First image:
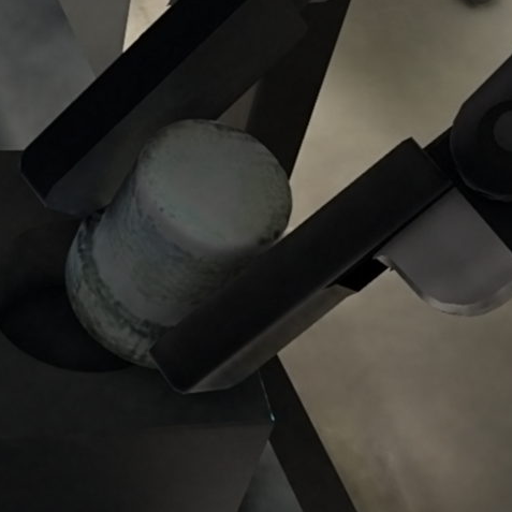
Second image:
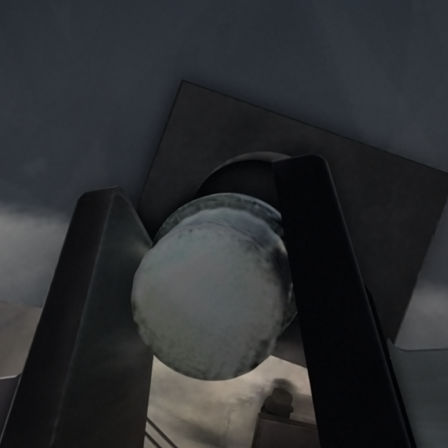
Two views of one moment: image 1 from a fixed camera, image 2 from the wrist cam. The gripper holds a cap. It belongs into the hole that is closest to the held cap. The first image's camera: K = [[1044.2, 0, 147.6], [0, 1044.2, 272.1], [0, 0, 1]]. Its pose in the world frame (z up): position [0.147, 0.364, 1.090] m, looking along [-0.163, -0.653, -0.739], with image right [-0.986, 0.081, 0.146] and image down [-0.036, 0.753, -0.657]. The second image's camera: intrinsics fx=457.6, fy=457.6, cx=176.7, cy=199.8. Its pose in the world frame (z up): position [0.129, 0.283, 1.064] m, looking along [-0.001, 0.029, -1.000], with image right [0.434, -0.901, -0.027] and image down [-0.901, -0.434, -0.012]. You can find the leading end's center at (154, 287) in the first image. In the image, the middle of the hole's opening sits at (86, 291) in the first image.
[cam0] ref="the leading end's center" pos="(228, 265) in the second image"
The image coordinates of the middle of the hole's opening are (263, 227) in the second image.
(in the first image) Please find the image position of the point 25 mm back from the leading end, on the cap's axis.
(220, 179)
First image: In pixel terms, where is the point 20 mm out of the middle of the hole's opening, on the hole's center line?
(102, 189)
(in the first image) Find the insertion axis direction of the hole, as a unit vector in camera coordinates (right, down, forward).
[-0.15, 0.66, 0.74]
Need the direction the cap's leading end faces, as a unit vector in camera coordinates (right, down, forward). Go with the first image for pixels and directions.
[-0.30, 0.52, 0.80]
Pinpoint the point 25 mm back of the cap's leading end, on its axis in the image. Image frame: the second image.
(204, 306)
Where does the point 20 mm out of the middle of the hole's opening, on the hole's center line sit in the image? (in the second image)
(286, 234)
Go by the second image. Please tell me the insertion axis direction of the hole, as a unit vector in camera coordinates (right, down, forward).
[0.03, 0.01, 1.00]
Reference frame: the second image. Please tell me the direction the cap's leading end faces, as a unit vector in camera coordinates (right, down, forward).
[0.23, -0.06, 0.97]
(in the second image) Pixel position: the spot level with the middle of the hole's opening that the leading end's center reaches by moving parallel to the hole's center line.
(226, 261)
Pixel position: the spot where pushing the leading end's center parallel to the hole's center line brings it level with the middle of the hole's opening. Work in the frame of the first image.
(149, 311)
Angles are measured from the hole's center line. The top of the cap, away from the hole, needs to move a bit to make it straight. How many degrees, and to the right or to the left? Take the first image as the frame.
10° to the left
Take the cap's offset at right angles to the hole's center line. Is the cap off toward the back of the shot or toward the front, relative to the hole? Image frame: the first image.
Toward the front
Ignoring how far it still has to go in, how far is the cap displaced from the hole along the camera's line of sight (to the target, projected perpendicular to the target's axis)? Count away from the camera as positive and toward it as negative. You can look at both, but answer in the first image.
-1 mm
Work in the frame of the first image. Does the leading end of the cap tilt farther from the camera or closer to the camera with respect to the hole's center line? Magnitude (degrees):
Farther, 7°
